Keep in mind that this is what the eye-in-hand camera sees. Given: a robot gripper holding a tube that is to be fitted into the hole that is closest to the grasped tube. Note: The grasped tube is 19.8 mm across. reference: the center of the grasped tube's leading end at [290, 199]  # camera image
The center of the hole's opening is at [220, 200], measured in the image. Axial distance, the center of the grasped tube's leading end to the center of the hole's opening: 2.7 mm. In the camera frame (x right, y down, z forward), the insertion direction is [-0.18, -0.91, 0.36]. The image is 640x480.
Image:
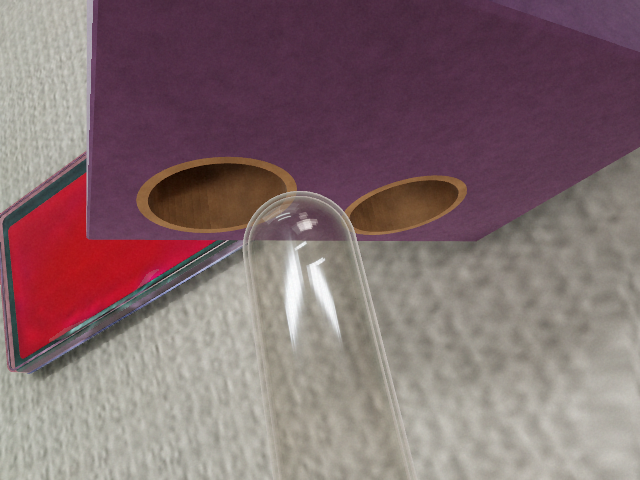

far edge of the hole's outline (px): [228, 227]
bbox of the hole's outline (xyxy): [148, 163, 286, 229]
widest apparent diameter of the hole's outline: 139 px
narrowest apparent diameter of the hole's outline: 65 px
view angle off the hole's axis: 62°
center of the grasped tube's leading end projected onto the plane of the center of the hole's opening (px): [288, 187]
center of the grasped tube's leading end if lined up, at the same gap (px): [221, 213]
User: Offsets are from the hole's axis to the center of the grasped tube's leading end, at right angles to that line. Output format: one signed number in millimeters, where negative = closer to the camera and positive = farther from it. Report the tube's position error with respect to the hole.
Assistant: -1.5
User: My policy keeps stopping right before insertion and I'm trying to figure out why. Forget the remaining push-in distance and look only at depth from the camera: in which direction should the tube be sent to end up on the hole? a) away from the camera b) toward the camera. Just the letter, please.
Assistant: a
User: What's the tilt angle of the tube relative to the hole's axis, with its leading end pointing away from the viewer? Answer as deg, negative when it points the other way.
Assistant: +4
